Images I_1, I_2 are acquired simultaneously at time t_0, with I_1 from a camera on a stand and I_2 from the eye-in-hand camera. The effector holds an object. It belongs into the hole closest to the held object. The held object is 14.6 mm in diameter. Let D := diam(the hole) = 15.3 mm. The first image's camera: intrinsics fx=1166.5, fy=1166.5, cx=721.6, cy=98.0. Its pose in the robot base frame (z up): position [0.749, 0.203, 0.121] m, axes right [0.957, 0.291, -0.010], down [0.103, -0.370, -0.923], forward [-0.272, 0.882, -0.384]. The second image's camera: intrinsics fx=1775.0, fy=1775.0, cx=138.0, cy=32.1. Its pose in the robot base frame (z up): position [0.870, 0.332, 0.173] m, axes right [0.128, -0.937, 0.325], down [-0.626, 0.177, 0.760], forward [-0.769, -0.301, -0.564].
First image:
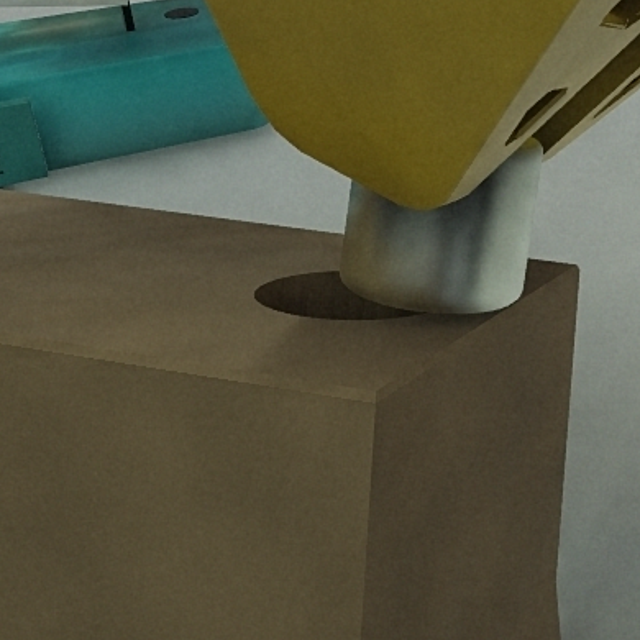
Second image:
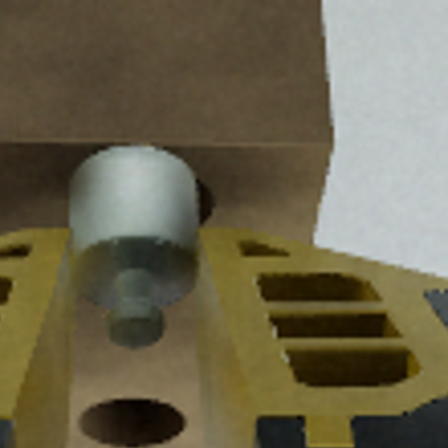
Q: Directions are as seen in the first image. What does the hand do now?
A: Tilt the object's rear end 4 deg left and 2 deg away from the camera, pivoting on its leading end. Move the object 5.8 mm left. Then push it straight in.
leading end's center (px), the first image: (431, 287)
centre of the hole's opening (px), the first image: (356, 293)
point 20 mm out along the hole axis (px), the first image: (371, 45)
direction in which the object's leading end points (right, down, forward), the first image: [-0.16, 0.98, 0.10]
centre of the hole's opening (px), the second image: (149, 205)
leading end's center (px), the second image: (133, 183)
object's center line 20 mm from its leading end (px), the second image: (135, 329)
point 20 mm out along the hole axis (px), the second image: (150, 356)
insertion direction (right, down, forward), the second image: [0.00, -0.78, 0.63]
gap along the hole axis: 0.7 mm
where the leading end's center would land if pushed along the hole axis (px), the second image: (133, 178)
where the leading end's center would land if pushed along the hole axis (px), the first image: (431, 296)
